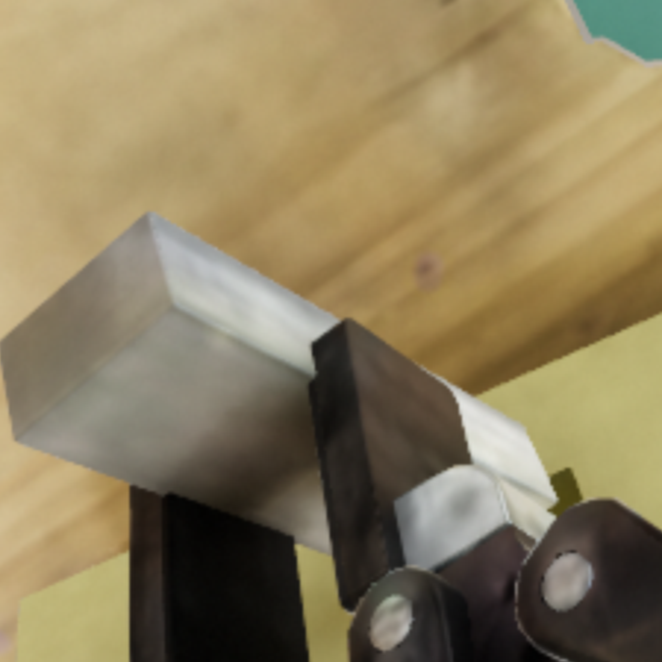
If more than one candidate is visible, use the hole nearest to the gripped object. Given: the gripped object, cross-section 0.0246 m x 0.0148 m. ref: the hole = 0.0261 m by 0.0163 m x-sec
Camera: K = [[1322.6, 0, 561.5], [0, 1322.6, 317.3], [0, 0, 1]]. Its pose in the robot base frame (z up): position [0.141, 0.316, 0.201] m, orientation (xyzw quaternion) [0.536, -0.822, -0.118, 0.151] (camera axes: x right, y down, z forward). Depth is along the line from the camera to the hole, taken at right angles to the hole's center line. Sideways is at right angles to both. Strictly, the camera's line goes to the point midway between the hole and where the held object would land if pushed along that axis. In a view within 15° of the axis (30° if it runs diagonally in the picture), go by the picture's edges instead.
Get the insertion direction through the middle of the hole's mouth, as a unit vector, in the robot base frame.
[-0.94, 0.00, -0.33]

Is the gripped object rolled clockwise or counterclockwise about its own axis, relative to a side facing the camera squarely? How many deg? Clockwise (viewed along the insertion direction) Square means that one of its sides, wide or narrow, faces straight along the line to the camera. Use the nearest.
35° clockwise

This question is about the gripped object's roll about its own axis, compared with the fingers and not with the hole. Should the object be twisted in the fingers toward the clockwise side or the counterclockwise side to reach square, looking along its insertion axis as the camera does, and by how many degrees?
the clockwise side, 4 degrees

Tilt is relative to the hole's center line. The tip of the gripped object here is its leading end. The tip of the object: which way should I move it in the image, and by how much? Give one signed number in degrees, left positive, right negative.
20°

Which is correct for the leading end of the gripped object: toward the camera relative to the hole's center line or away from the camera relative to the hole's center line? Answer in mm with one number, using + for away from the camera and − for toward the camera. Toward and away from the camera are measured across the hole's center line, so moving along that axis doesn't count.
1.8

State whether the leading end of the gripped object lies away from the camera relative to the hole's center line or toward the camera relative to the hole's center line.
away

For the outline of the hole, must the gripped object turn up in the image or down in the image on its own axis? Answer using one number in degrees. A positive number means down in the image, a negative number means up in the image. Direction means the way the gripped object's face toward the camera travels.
2

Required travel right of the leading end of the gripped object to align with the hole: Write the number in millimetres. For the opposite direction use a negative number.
1.3

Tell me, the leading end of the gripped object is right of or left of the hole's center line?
left

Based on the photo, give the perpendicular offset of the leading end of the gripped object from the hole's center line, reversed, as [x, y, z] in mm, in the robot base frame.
[-0.5, -1.6, 1.4]

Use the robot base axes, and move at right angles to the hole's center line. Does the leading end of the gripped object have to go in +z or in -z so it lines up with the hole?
+z

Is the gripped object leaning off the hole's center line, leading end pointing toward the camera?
no

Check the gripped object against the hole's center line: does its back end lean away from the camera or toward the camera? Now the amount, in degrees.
10° toward

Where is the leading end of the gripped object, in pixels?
(479, 509)

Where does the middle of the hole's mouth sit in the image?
(506, 538)

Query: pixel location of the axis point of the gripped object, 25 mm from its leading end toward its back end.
(375, 460)

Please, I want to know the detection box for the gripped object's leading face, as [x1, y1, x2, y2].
[403, 424, 560, 595]

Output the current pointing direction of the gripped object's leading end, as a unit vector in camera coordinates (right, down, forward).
[0.51, 0.37, 0.77]

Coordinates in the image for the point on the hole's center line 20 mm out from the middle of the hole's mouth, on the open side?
(458, 458)

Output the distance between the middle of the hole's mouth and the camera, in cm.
20.5 cm

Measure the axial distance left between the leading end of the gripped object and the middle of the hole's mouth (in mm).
6.8

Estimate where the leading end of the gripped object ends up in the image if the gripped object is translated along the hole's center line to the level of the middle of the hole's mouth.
(494, 534)

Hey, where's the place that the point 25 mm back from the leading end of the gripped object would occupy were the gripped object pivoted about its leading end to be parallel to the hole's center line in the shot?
(414, 403)
